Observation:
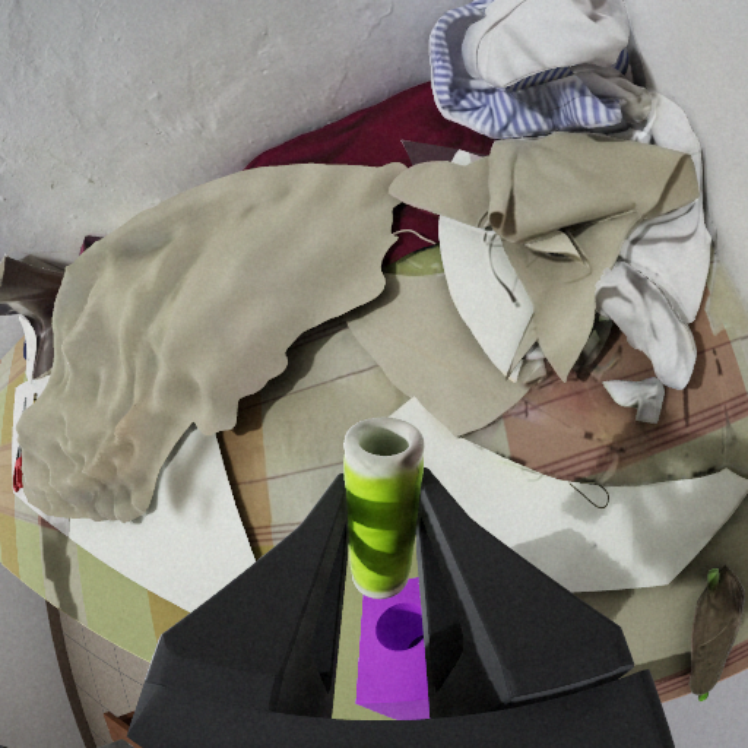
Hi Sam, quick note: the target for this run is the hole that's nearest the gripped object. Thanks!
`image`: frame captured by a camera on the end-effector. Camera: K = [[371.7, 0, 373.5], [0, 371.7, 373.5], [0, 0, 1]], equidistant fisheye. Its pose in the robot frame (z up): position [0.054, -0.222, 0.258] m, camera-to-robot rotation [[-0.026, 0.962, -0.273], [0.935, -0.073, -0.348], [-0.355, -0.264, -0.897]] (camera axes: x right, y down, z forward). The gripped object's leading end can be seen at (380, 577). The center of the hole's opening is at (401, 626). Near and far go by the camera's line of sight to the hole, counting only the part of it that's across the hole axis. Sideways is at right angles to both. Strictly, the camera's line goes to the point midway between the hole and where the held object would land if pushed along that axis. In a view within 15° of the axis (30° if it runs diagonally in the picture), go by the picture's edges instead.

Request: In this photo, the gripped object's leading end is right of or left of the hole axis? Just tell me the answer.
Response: right
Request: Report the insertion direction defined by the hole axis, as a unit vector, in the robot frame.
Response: [0.67, 0.14, -0.73]
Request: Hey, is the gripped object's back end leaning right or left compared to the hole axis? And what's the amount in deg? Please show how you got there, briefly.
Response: Leading end at (380, 577)
50 mm back along its center line: (383, 481)
If it were straight, that would be at (315, 490)
The difference has a component of 57.6 px right
At about 3.53 px/mm, that's 57.6 / 3.53 = 16.3 mm
Its back end leans asin(16.3 / 50) = 19° that way, so its leading end points left
Answer: 19 deg right
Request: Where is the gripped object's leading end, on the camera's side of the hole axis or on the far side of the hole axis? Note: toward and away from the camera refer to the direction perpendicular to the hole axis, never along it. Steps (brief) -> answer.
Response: Leading end at (380, 577), hole at (401, 626)
Gap along the axis ≈ 24.6 mm
Pushed straight in, it lands at (402, 603)
Its miss has a component of 17.6 px away from the camera
Scale that way ≈ 2.03 px/mm
Offset = 17.6 / 2.03 = 8.7 mm
Answer: far side
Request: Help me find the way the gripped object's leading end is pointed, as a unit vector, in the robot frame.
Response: [0.74, -0.23, -0.64]
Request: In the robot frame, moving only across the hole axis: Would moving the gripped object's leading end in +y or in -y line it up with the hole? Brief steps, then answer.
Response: Move right ≈ -6.3 mm, along [-0.62, 0.66, -0.44]
Move away from the camera ≈ -8.7 mm, along [-0.42, -0.74, -0.53]
y: -6.3 × 0.66 + -8.7 × -0.74 = 2.3 mm
Answer: +y
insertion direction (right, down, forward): [0.38, 0.82, 0.42]
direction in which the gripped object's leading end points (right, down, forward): [-0.01, 0.89, 0.45]
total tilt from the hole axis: 22 deg
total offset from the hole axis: 10.7 mm
